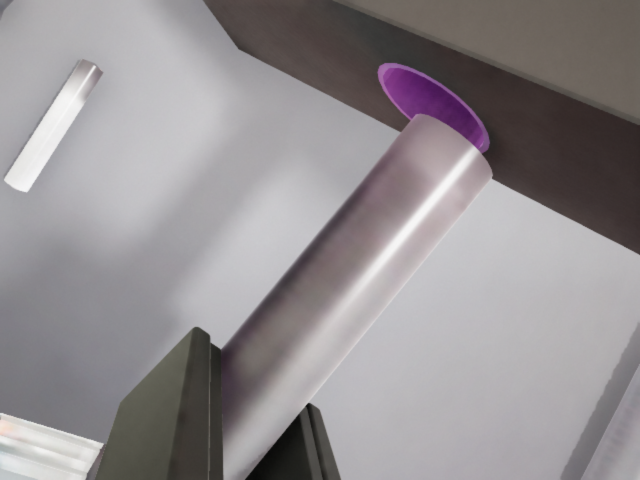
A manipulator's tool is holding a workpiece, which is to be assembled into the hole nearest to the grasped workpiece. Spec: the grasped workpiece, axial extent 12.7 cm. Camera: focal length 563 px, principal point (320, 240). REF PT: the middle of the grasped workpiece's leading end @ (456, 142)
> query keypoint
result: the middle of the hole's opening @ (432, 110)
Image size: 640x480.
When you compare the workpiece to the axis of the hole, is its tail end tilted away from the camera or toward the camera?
Away
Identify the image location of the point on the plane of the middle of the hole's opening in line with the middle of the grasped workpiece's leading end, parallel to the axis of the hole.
(464, 131)
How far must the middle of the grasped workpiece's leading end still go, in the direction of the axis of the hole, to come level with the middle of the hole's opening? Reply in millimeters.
2.9 mm
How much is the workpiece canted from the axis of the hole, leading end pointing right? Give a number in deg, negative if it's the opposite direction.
3.6
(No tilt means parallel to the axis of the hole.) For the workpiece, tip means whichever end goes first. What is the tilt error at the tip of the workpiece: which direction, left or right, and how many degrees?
Right, 3.6°
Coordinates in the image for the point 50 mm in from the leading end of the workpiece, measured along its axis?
(301, 330)
